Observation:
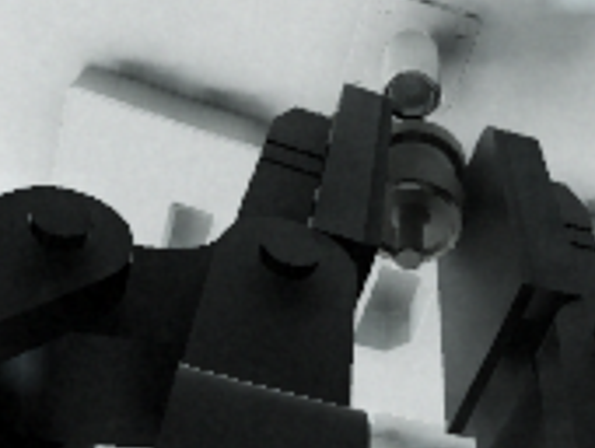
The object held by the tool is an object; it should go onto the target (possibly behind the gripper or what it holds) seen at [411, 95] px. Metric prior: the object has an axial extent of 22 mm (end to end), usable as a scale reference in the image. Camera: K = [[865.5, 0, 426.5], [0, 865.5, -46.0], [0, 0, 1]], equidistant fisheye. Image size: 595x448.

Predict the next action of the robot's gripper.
Swing the object's rear end 3° nearer to the camera, pivoting on its leading end. Shift the object 9.4 mm nearer to the camera. Then push it straight on.
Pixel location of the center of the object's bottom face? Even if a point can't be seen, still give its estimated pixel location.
[413, 162]
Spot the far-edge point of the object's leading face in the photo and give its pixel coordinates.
[414, 205]
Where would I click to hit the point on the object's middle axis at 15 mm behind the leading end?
[410, 224]
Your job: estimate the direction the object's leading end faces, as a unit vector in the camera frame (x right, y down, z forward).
[0.01, -0.32, 0.95]
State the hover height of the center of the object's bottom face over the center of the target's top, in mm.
2.3 mm
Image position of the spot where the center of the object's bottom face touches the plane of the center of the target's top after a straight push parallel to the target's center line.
[413, 154]
